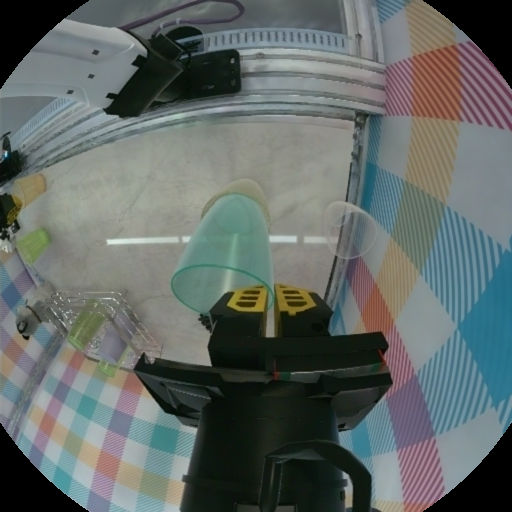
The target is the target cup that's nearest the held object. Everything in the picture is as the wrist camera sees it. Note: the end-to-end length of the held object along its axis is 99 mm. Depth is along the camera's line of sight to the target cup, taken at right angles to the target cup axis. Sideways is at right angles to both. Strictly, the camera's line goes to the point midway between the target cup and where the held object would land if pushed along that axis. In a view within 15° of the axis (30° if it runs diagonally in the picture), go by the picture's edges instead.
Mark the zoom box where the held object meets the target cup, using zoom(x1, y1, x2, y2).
zoom(120, 120, 320, 320)
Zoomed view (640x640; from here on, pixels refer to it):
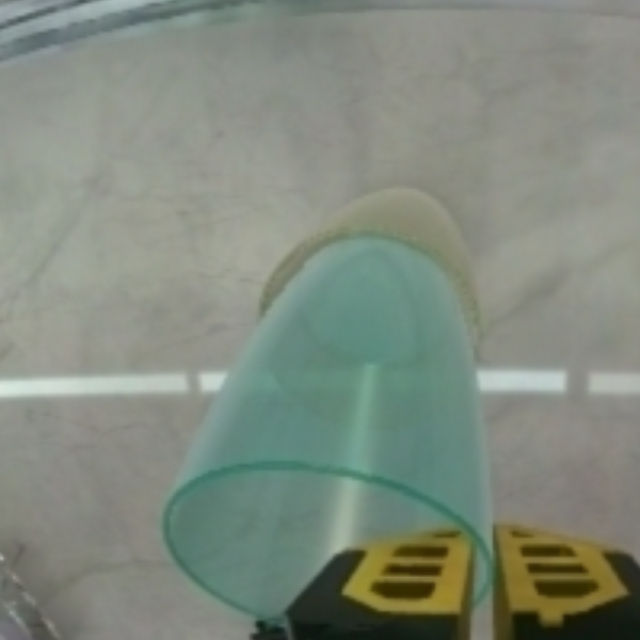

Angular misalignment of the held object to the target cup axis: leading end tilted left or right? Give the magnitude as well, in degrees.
left, 5°

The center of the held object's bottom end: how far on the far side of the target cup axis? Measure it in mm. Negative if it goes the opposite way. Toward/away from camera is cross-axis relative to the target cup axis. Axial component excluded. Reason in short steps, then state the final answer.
Leading end at [376, 300], target cup at [366, 337]
Gap along the axis ≈ 8.8 mm
Pushed straight in, it lands at [380, 291]
Its miss has a component of 47.8 px toward the camera
Scale that way ≈ 2.66 px/mm
Offset = 47.8 / 2.66 = 18.0 mm
Final answer: -18.0

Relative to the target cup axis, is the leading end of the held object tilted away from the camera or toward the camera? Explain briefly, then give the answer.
Leading end at [376, 300]
50 mm back along its center line: [353, 414]
If it were straight, that would be at [349, 373]
The difference has a component of 41.1 px away from the camera
At about 3.21 px/mm, that's 41.1 / 3.21 = 12.8 mm
Its back end leans asin(12.8 / 50) = 15° that way, so its leading end points toward the camera
Final answer: toward

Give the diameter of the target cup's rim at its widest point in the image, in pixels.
215 px

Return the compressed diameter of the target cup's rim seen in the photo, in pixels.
193 px

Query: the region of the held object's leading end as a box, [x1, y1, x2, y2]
[297, 233, 456, 359]

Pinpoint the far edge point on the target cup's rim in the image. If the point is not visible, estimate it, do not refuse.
[336, 422]

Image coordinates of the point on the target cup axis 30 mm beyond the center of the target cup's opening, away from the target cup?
[352, 378]

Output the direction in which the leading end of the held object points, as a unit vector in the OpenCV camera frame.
[0.06, -0.76, 0.65]
